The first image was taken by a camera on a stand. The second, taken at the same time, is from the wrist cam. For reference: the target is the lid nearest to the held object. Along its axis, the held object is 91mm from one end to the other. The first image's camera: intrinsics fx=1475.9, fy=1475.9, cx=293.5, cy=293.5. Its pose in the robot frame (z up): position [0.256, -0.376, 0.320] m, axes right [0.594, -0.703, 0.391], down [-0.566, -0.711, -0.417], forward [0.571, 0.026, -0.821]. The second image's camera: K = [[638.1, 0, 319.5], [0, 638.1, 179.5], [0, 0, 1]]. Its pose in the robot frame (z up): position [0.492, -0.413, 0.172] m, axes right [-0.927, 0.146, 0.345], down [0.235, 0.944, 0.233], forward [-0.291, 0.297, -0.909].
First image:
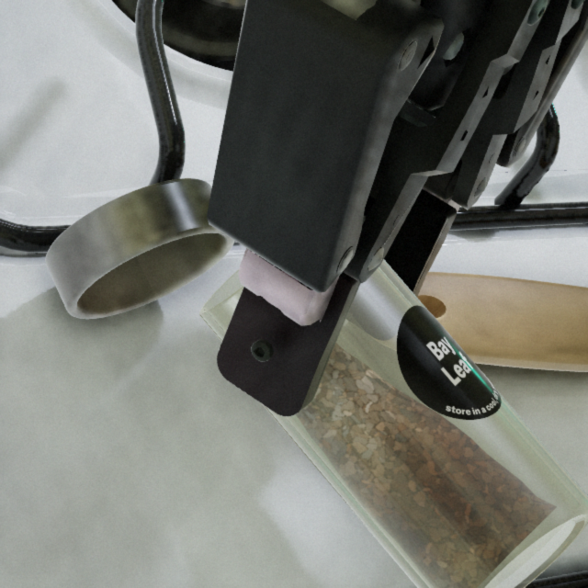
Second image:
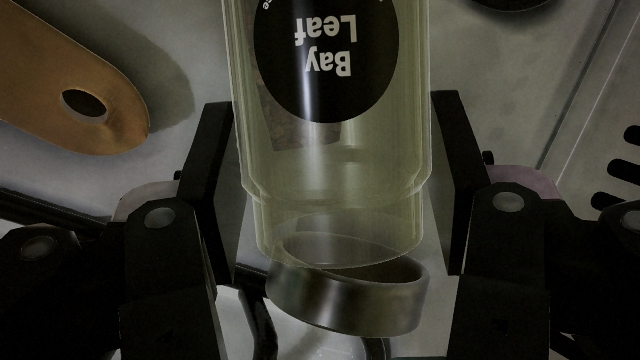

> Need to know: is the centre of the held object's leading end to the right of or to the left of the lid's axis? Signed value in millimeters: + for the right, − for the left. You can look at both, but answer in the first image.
24

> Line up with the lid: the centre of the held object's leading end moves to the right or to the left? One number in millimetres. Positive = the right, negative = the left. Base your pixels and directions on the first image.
-24

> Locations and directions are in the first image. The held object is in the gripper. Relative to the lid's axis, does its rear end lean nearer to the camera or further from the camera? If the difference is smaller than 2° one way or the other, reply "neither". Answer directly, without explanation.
Further

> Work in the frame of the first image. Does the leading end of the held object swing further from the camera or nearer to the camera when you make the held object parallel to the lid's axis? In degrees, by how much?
Further, 8°

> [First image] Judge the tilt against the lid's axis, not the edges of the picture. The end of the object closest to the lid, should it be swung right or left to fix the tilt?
It should be swung right.

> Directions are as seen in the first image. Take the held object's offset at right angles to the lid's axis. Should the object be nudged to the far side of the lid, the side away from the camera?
Yes

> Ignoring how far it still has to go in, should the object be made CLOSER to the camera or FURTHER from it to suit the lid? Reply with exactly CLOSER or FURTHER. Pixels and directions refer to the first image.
FURTHER
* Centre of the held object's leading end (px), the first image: (261,260)
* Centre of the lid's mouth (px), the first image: (153,275)
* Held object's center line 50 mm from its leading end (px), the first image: (405,427)
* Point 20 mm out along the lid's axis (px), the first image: (188,349)
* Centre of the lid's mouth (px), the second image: (352,255)
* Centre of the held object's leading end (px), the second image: (339,235)
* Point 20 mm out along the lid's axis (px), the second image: (368,185)
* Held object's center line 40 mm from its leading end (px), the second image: (328,59)
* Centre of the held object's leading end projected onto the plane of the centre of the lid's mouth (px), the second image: (329,282)
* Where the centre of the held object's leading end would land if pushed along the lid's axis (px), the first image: (240,217)

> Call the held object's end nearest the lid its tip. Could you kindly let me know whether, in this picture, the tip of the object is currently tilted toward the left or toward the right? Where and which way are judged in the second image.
The tip is tilted toward the right.

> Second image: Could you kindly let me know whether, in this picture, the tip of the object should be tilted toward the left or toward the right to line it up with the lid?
The tip should be tilted toward the left.
